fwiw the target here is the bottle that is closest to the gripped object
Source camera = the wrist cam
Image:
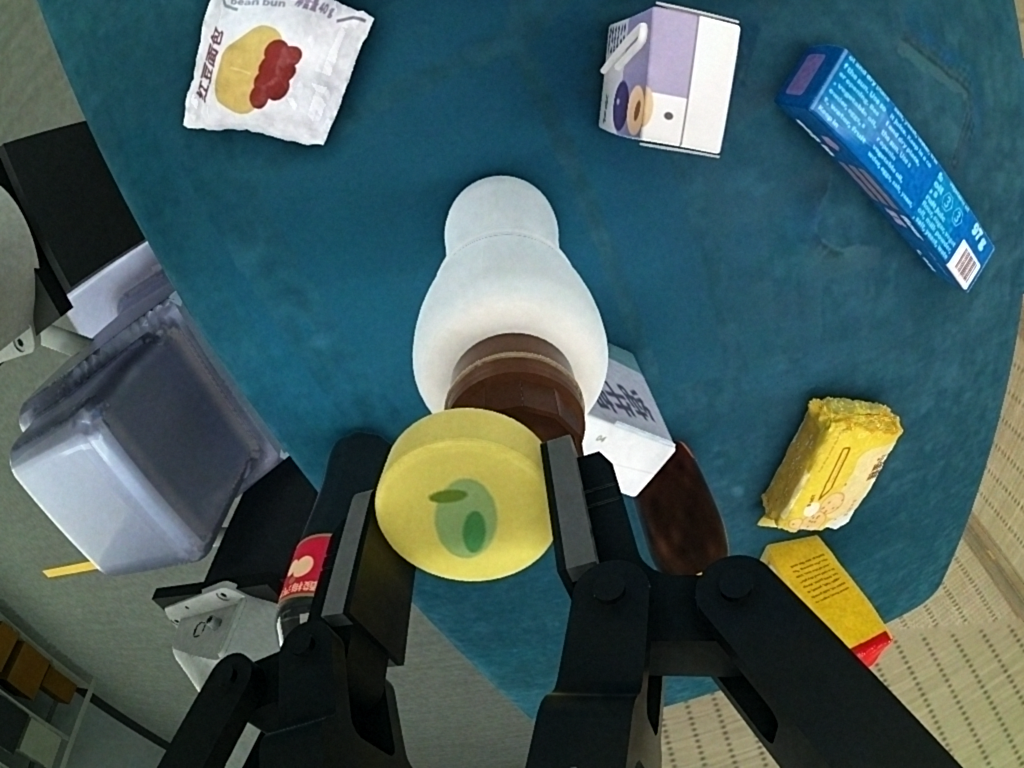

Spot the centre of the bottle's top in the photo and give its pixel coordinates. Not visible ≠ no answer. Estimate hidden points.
(517,461)

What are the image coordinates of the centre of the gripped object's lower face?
(470,480)

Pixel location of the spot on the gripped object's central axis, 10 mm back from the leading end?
(467,506)

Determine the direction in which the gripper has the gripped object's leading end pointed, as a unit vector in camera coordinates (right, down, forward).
[0.01, -0.44, 0.90]

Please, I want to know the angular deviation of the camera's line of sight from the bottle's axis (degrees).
41°

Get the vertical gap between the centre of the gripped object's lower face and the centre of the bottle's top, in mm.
8.9 mm

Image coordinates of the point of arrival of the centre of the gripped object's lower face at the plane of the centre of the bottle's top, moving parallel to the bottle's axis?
(471,455)

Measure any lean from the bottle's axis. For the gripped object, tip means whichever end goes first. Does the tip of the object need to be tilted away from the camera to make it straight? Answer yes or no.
no

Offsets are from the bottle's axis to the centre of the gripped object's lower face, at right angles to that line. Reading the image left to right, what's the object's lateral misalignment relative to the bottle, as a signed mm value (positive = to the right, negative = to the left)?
-11.6 mm

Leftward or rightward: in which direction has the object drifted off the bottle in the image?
Leftward

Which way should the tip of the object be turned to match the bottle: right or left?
Left
